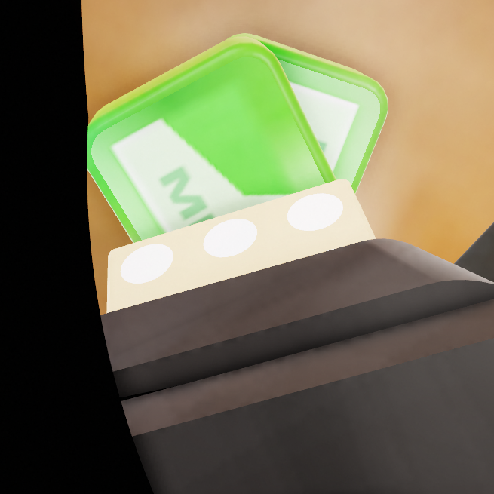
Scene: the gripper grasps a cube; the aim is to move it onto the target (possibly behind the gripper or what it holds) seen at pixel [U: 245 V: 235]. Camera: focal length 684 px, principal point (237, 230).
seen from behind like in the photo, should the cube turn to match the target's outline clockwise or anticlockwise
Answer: anticlockwise

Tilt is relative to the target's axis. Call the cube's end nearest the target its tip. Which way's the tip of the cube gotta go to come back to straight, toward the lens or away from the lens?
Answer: Away

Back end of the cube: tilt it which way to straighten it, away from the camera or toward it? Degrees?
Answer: Toward the camera, 18°

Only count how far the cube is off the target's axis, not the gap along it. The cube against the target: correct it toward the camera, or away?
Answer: toward the camera

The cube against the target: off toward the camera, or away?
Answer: away
